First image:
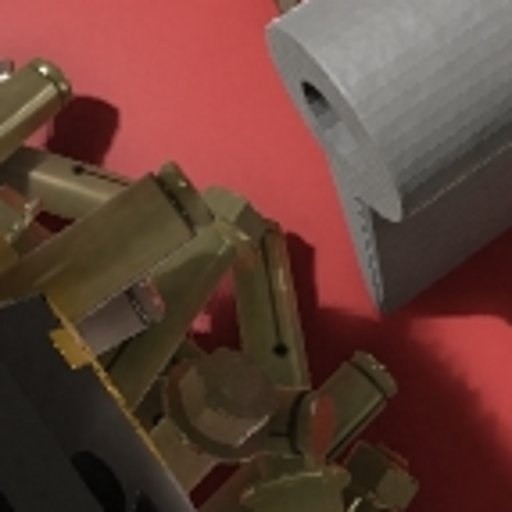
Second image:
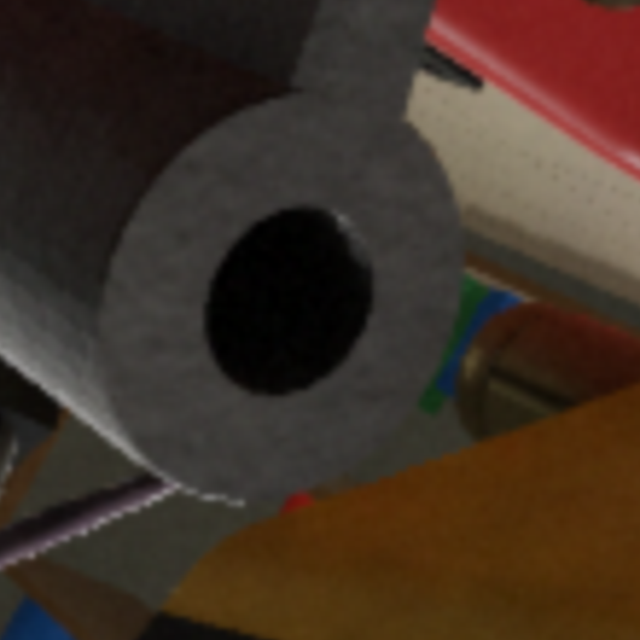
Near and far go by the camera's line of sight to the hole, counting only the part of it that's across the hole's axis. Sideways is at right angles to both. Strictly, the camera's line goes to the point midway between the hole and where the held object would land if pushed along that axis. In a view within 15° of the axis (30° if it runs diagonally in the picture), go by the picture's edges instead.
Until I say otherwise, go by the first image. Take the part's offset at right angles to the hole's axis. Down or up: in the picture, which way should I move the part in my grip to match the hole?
down
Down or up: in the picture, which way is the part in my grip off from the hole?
up
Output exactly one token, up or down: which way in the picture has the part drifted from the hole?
up
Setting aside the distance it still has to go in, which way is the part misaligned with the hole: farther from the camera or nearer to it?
Farther
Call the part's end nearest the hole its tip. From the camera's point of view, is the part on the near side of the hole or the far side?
The far side.
